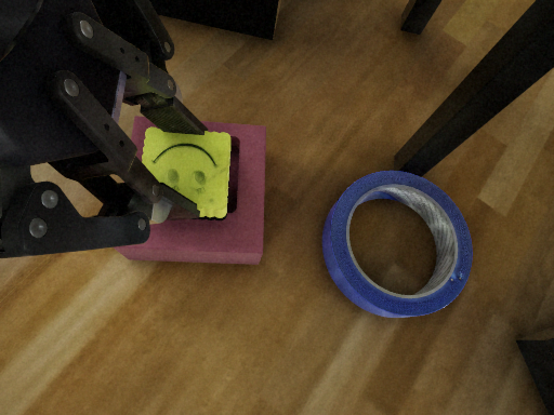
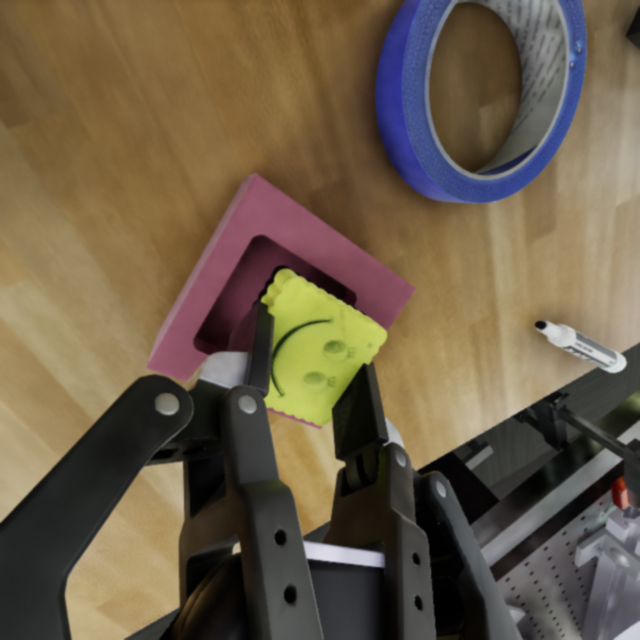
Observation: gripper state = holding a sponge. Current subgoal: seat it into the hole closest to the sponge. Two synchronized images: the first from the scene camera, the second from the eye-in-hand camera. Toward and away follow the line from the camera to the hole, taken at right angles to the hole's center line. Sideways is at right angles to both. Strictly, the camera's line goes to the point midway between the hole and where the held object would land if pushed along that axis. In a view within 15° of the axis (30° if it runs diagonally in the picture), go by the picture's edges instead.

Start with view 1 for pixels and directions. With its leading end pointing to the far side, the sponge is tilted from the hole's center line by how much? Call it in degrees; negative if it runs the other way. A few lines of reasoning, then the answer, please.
Leading end at [188, 181]
20 mm back along its center line: [185, 168]
If it were straight, that would be at [185, 168]
The difference has a component of 0.3 px to the near side
At about 1.56 px/mm, that's 0.3 / 1.56 = 0.2 mm
Its rear end leans asin(0.2 / 20) = 1° that way, so its leading end points to the far side
So: 1
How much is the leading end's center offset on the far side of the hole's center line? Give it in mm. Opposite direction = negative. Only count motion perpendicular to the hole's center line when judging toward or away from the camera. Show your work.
View 1: leading end at [188, 181], hole at [195, 171]
View 2: leading end at [296, 338], hole at [279, 319]
Let g be the gap along the axis, d the offset away from view 1's camera, and s the offset to the right in view 1
s ≈ -5.5 mm
In view 1 it looks -5.8 mm out along the axis: 0.43 g + 0.9 d + 0.02 s = -5.8
In view 2 it looks 10.8 mm out along the axis: 0.41 g - 0.62 d - 0.67 s = 10.8
Solving: g = 4.5 mm, d = -8.5 mm
So: -8.5
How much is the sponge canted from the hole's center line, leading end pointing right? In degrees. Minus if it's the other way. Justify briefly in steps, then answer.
Leading end at [188, 181]
20 mm back along its center line: [185, 168]
If it were straight, that would be at [185, 168]
The difference has a component of 0.2 px left
At about 1.76 px/mm, that's 0.2 / 1.76 = 0.1 mm
Its rear end leans asin(0.1 / 20) = 0° that way
So: 0
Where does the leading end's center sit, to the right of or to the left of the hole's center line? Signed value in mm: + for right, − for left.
-5.5
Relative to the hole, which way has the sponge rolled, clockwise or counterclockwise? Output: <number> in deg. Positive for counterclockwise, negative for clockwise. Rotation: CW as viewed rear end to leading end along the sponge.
0
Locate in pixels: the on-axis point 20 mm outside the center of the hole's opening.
[192, 157]
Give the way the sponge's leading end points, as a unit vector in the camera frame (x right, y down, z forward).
[-0.12, 0.32, 0.94]
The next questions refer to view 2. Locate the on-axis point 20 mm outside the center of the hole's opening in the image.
[290, 337]
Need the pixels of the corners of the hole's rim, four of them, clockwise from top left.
[256, 230], [360, 295], [298, 391], [188, 347]
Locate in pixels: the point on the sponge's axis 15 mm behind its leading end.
[305, 353]
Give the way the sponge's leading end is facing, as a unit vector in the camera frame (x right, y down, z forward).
[-0.32, -0.36, 0.88]
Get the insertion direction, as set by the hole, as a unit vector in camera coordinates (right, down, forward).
[-0.31, -0.35, 0.88]
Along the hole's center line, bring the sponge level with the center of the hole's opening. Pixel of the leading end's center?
[294, 334]
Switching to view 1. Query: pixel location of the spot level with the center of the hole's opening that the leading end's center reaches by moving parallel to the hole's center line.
[189, 184]
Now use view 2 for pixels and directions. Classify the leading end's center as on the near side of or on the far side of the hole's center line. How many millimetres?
9.8 mm to the far side
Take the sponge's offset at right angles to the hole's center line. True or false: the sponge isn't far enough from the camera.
False
